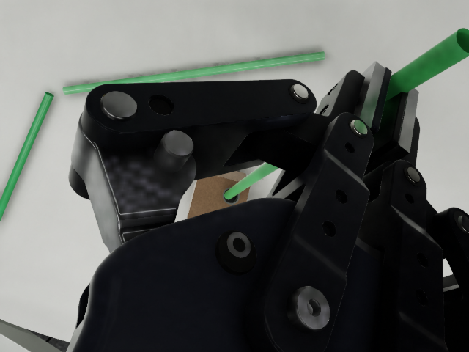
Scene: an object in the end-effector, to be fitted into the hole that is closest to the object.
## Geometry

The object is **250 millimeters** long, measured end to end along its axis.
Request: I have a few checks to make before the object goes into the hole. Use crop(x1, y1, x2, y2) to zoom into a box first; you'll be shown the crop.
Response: crop(170, 150, 270, 250)
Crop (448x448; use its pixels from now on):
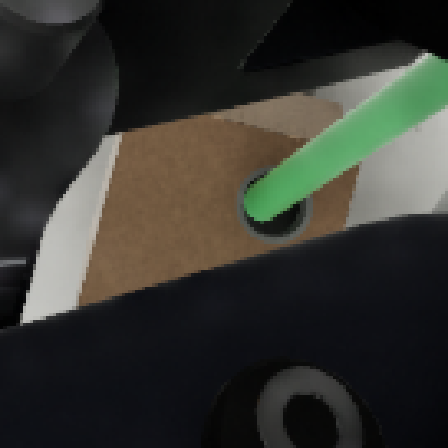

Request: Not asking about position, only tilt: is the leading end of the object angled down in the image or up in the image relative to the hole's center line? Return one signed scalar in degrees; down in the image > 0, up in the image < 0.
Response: 12

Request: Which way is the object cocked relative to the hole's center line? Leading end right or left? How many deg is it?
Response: 10° left

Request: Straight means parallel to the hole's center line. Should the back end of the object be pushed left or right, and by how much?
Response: Left, 10°

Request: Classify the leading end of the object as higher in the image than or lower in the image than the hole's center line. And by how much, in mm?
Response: 0.7 mm higher
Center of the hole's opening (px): [274, 205]
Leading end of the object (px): [261, 202]
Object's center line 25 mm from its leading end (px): [296, 179]
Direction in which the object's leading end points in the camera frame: [-0.28, 0.22, 0.93]
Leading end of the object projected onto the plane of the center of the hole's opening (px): [260, 201]
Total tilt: 16°
